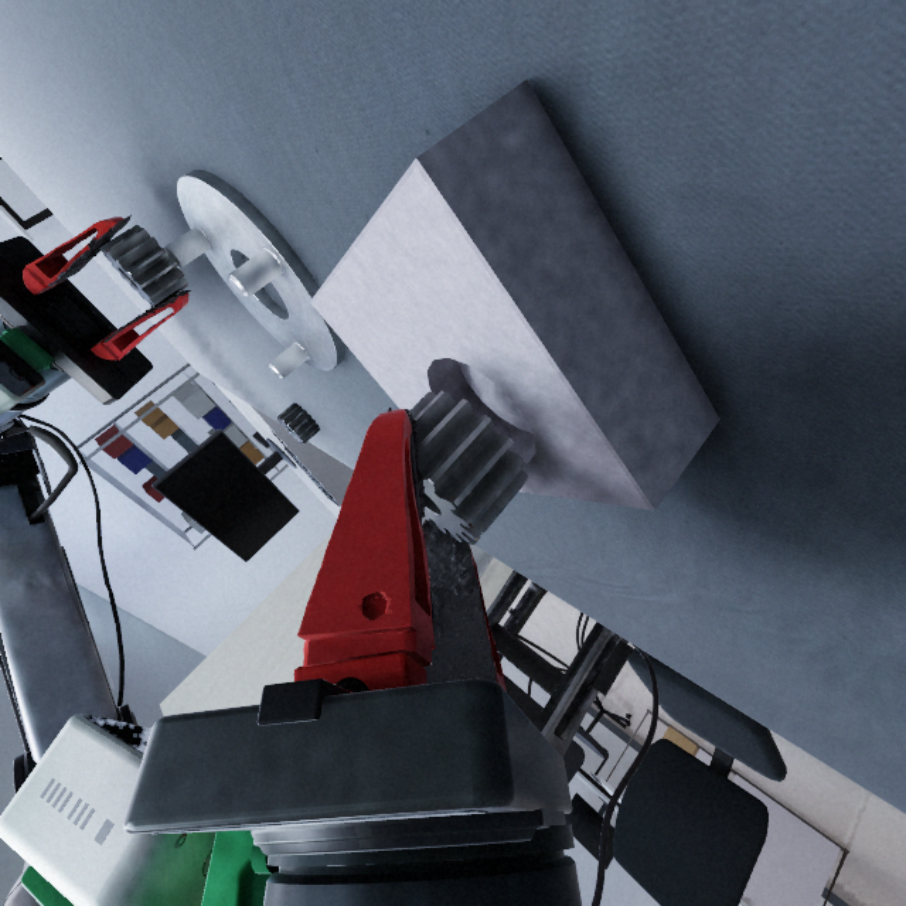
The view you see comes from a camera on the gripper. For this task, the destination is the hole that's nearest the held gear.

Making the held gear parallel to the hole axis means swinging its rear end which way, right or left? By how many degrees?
Left, 1°
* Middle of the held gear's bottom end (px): (474, 440)
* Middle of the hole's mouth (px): (478, 414)
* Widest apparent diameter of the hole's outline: 139 px
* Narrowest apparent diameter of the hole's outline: 59 px
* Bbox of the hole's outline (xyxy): [427, 358, 535, 463]
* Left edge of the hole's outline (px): (428, 366)
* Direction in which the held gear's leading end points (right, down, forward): [0.64, -0.70, 0.32]
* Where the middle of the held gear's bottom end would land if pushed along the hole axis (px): (490, 423)
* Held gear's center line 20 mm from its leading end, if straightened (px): (432, 484)
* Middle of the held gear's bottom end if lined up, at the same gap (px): (462, 430)
